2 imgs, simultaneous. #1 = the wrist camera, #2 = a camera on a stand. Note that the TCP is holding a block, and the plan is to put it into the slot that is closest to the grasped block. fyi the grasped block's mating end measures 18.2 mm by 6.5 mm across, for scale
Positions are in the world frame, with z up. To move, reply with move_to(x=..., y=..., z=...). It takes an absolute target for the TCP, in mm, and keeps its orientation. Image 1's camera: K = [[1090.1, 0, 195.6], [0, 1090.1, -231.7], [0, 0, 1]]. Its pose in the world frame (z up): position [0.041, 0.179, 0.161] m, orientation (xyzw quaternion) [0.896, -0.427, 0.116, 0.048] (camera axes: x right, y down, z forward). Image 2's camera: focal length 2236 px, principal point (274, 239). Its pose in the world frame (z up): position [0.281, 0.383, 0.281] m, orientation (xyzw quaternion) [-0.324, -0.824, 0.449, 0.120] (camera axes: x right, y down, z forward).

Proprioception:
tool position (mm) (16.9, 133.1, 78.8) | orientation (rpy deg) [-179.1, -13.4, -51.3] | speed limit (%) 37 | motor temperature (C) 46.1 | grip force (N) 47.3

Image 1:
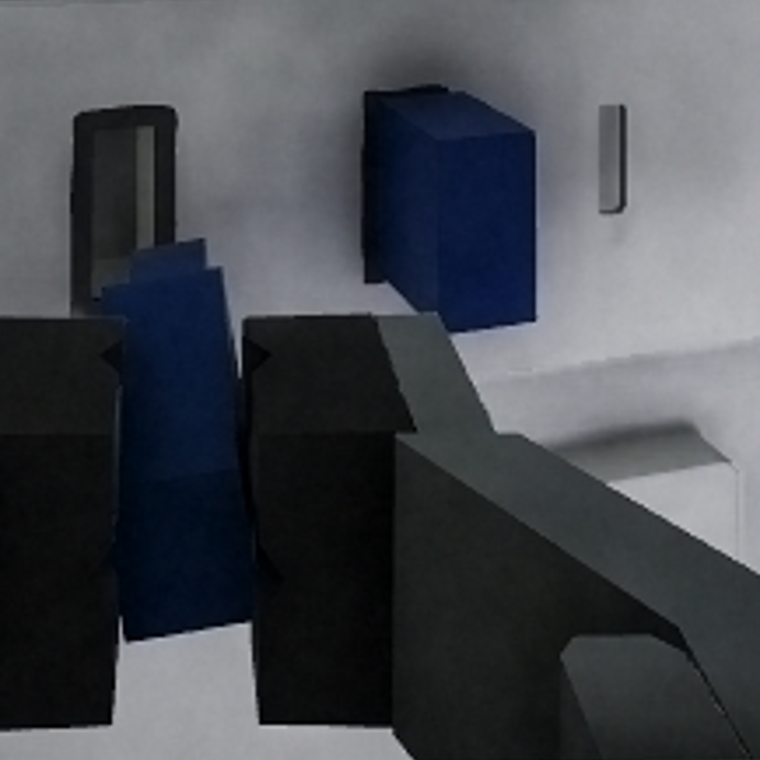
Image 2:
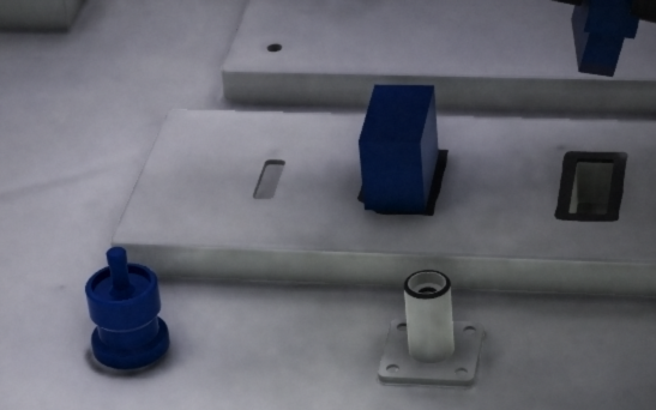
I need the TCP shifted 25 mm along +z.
move_to(x=16.9, y=133.1, z=103.8)
